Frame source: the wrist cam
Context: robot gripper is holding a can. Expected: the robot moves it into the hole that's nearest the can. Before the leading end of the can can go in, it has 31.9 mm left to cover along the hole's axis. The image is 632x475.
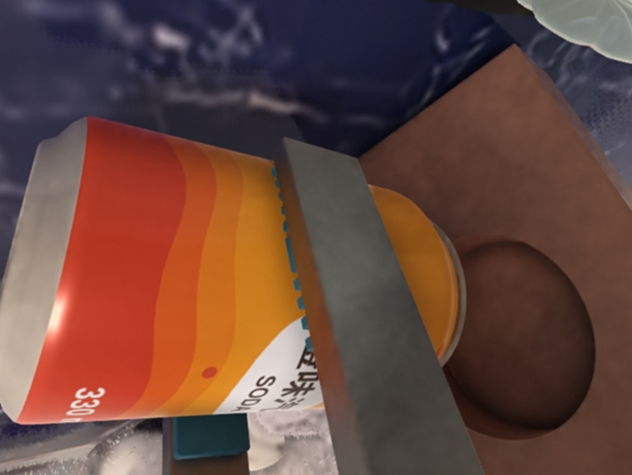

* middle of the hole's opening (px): [486, 329]
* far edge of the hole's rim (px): [405, 323]
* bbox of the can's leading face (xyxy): [350, 213, 467, 381]
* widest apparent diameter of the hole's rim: 215 px
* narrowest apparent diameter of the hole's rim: 179 px
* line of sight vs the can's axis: 46°
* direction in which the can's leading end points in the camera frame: [0.85, 0.22, 0.49]
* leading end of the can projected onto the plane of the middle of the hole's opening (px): [449, 296]
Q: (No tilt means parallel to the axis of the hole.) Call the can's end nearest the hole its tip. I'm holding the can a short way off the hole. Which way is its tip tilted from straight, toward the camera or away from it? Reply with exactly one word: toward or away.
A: toward
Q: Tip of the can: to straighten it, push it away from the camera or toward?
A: Away
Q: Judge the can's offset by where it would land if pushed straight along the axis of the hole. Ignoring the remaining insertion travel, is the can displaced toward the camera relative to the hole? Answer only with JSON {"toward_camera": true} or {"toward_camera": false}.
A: {"toward_camera": false}
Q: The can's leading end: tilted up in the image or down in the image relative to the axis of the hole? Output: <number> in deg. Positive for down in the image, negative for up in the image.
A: 1
